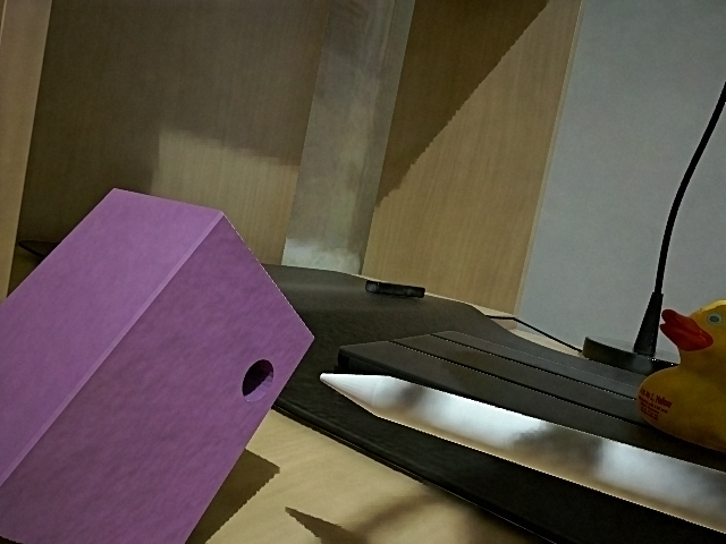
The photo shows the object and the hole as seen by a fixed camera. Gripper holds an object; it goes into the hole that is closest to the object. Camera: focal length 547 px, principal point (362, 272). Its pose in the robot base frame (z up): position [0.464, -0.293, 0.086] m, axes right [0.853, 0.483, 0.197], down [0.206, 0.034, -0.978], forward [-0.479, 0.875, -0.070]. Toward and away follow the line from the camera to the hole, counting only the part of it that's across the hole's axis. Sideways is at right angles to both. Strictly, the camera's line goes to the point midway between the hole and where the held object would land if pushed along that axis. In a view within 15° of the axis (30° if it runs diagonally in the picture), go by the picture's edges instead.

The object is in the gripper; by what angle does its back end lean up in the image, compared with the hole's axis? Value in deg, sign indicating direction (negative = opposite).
3

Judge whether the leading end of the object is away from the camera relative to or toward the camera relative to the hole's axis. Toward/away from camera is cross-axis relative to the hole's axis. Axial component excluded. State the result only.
away

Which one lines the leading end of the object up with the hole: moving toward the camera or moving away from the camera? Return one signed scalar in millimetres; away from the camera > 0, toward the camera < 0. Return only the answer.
-1

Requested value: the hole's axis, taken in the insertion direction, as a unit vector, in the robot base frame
[-1.00, 0.07, 0.00]

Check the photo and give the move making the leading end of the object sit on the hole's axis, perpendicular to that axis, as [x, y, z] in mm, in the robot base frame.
[-0.3, -3.6, -5.5]

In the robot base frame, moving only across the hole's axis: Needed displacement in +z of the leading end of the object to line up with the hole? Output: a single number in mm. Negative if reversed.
-6

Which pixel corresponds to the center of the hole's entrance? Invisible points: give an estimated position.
(258, 380)

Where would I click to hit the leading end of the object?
(321, 376)

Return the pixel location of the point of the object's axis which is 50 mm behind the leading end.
(534, 443)

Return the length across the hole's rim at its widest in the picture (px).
45 px

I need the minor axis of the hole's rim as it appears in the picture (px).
28 px

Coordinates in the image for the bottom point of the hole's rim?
(249, 401)

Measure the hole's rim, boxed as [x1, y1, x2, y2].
[242, 359, 273, 401]

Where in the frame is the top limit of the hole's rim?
(267, 360)

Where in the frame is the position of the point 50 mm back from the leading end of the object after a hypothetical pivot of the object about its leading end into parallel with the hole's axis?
(531, 459)

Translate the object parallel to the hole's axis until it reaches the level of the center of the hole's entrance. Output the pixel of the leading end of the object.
(272, 357)

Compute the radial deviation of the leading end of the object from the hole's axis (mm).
7 mm
